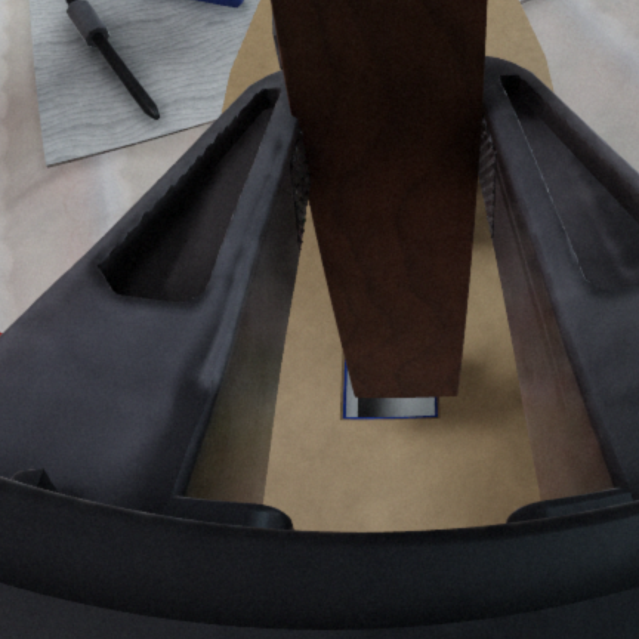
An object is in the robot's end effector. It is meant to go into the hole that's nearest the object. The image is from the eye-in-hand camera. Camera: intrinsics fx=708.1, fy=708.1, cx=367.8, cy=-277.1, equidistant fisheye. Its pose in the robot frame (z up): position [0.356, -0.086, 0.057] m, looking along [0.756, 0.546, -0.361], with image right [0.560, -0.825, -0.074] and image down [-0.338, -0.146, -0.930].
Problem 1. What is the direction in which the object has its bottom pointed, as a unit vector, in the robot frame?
[-0.08, -0.03, -1.00]
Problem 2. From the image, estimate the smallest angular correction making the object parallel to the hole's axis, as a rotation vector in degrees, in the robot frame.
[2, -4, 0]
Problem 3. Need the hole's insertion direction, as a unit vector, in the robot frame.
[0.00, 0.00, -1.00]
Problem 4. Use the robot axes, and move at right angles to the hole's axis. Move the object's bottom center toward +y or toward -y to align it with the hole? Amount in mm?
+y, 7.9 mm
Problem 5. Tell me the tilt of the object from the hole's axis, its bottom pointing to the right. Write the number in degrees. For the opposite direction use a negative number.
-1
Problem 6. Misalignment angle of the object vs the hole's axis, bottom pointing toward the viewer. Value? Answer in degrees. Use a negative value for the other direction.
4
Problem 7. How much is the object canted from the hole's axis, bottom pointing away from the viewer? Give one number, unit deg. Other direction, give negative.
-4
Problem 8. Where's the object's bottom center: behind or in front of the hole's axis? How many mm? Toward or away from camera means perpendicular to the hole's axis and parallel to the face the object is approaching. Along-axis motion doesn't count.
in front, 7.0 mm
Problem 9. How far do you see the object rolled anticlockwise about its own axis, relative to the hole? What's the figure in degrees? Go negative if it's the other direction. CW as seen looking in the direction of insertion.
-1
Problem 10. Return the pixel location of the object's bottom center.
(406, 359)
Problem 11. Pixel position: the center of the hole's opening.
(389, 367)
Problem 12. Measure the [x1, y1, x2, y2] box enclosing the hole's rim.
[340, 315, 439, 419]
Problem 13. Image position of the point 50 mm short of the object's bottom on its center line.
(400, 261)
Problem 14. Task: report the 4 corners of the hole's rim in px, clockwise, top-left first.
(344, 318), (434, 315), (439, 417), (340, 419)
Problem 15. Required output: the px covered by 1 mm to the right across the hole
3.9
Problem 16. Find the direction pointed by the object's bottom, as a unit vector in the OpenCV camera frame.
[0.06, 0.96, 0.29]
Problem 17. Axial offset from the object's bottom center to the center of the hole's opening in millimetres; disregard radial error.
28.5 mm
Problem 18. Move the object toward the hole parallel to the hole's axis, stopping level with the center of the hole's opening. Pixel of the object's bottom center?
(410, 387)
